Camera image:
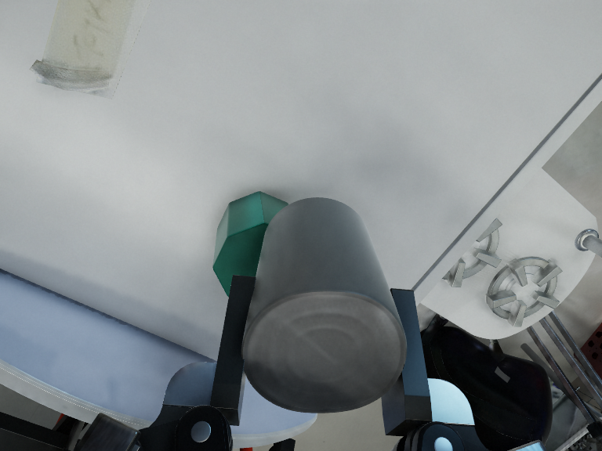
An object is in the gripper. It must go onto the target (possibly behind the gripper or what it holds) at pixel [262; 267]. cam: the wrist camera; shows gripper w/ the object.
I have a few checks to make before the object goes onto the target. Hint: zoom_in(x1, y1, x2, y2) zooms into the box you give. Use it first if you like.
zoom_in(130, 40, 500, 410)
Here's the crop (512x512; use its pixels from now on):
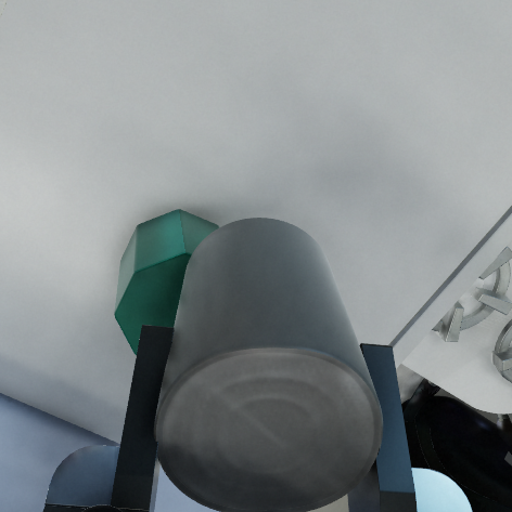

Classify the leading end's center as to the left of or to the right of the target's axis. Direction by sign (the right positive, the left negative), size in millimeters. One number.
23.6

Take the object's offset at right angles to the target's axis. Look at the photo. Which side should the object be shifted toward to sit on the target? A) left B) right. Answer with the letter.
A

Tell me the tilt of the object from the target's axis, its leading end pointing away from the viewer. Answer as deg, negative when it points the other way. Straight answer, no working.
0

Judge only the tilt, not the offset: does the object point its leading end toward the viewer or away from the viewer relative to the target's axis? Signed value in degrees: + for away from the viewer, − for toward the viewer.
0

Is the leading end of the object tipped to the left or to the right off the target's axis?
right

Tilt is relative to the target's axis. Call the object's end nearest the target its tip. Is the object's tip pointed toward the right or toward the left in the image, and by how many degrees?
Toward the right, 9°

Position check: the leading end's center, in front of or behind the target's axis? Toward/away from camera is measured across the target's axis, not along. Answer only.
in front

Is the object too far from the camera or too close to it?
Too close to the camera, by 6.0 mm.
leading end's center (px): (257, 284)
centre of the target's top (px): (183, 314)
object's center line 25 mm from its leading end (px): (261, 332)
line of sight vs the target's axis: 30°
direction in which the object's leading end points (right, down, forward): [0.00, -0.43, 0.90]
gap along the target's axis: 4.1 mm
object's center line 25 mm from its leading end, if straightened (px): (275, 329)
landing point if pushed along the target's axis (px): (255, 278)
